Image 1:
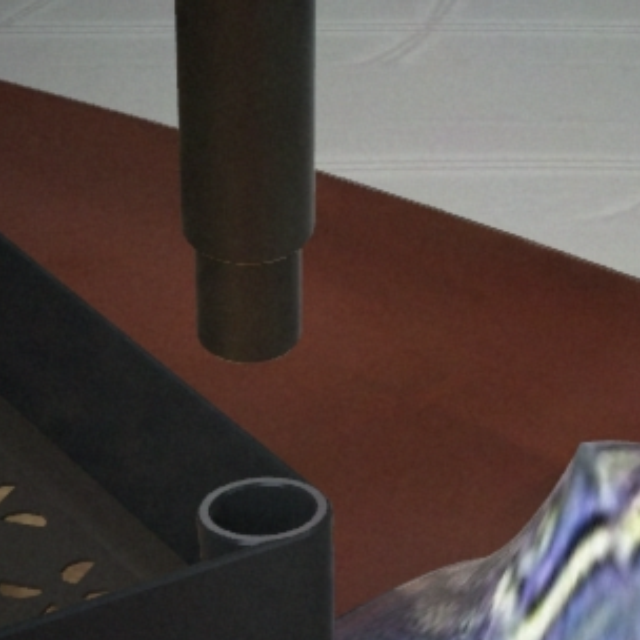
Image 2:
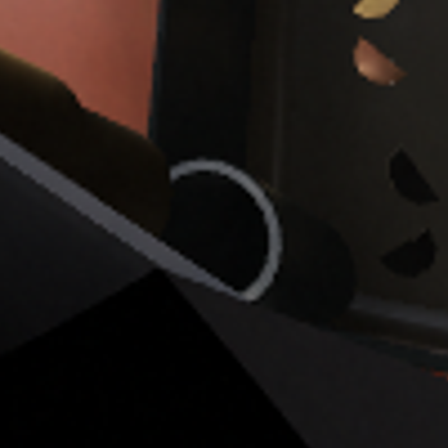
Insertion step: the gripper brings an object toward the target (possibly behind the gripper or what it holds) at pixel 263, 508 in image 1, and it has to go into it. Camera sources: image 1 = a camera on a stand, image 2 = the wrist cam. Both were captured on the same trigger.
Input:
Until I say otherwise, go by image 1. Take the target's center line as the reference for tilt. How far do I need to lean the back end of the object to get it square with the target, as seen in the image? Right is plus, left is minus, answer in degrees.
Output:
-2°
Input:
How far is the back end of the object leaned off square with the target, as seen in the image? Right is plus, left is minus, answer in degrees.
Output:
2°
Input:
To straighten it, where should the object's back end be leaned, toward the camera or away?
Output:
It should be leaned away from the camera.
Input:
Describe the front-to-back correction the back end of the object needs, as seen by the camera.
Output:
Leaning away from the camera
